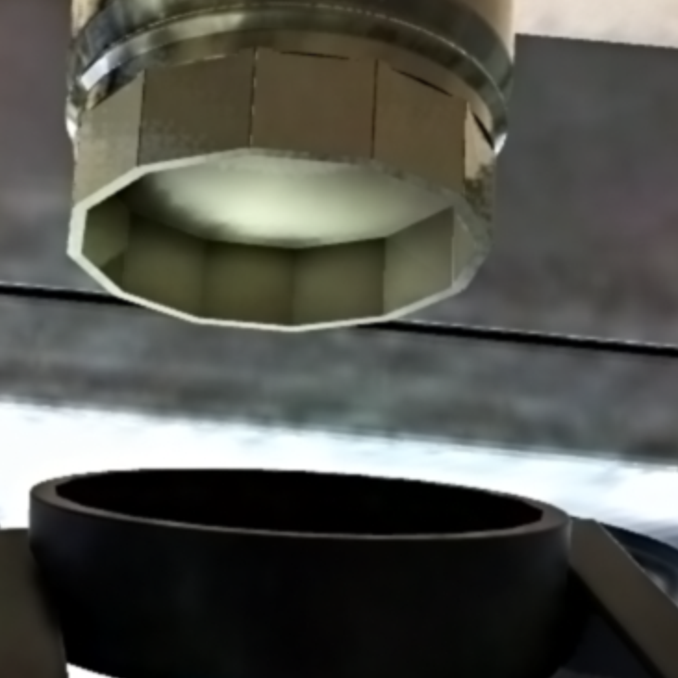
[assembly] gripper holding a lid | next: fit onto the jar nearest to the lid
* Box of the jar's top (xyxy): [65, 149, 488, 330]
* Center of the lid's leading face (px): (293, 498)
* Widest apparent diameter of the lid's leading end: 540 px
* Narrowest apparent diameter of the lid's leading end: 67 px
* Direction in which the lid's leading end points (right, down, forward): [0.03, -0.99, -0.15]
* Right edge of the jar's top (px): (490, 256)
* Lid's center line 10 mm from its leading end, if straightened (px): (287, 605)

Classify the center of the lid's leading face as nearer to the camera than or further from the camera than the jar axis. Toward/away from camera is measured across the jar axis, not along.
Nearer

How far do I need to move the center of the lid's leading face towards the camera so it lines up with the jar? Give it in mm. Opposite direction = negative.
-8
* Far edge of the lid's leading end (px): (292, 469)
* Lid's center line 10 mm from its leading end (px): (287, 607)

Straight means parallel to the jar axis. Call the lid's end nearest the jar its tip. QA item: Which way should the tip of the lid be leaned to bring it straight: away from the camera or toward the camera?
The tip should be leaned 24° away from the camera.

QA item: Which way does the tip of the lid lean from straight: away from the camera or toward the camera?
The tip leans 24° toward the camera.
